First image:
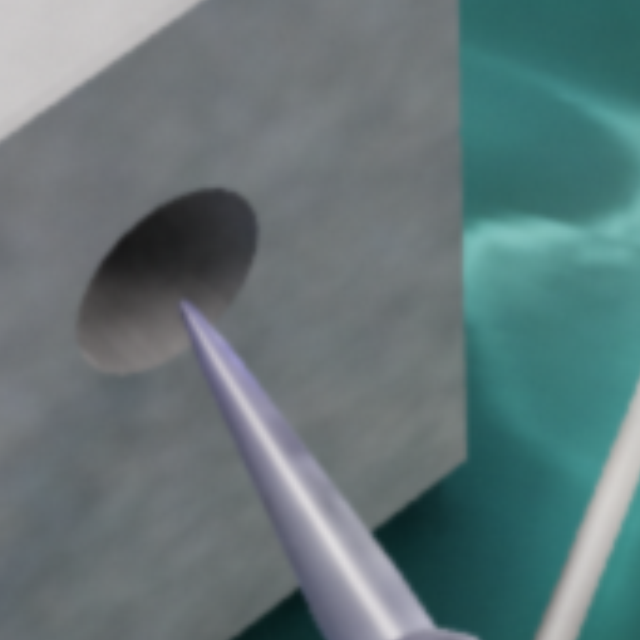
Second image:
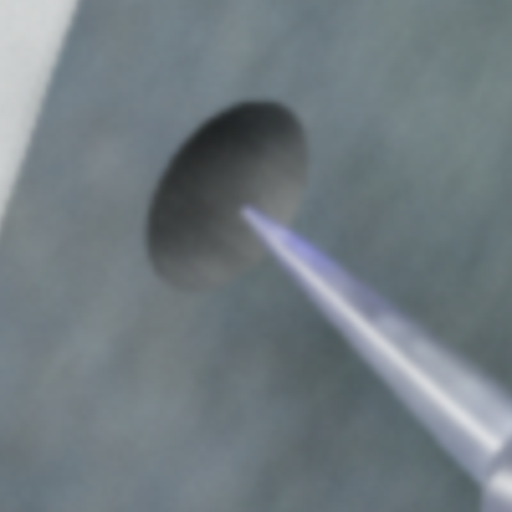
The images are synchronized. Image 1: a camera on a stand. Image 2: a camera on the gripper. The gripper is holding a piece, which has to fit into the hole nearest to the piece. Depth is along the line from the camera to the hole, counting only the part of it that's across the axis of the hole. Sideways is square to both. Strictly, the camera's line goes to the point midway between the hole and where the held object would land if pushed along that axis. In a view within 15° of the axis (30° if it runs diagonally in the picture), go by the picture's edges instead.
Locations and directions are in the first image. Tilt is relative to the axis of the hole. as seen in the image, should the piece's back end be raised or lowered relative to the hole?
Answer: it should be raised.
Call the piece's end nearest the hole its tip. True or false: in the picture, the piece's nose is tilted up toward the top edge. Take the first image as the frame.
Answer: True
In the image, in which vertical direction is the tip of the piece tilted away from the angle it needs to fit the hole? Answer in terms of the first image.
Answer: Up
